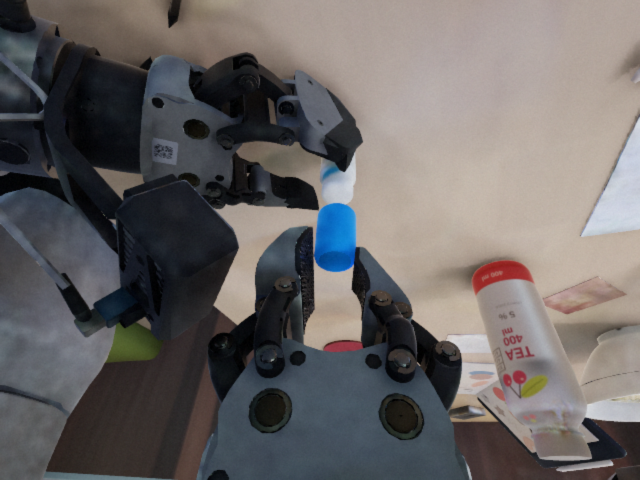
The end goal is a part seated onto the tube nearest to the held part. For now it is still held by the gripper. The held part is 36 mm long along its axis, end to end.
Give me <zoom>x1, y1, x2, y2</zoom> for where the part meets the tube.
<zoom>270, 170, 400, 300</zoom>
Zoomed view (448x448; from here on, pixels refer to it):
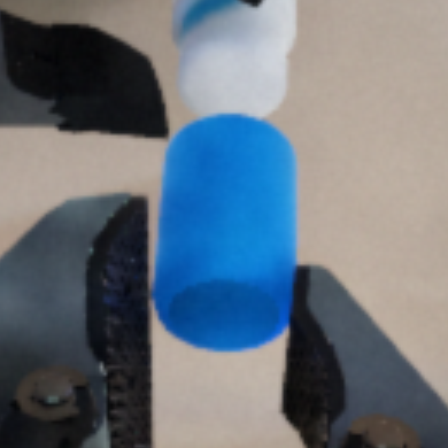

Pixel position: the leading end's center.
(230, 163)

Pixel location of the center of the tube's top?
(231, 88)

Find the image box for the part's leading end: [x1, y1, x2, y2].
[164, 113, 296, 209]

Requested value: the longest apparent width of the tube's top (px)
110 px

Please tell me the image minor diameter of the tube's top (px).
81 px

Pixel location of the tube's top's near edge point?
(232, 45)

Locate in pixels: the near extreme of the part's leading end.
(231, 112)

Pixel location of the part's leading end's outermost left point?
(163, 161)

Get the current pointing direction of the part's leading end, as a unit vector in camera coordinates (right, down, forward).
[0.06, -0.74, 0.67]

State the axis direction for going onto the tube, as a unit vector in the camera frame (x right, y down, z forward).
[0.05, -0.77, 0.63]

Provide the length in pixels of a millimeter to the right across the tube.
5.0

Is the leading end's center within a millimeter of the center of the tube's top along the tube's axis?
No

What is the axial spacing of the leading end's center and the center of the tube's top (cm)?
2.09 cm

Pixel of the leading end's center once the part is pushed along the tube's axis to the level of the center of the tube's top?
(232, 86)

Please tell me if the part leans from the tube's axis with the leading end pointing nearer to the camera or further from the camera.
Further

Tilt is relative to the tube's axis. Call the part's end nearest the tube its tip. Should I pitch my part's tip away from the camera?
No.
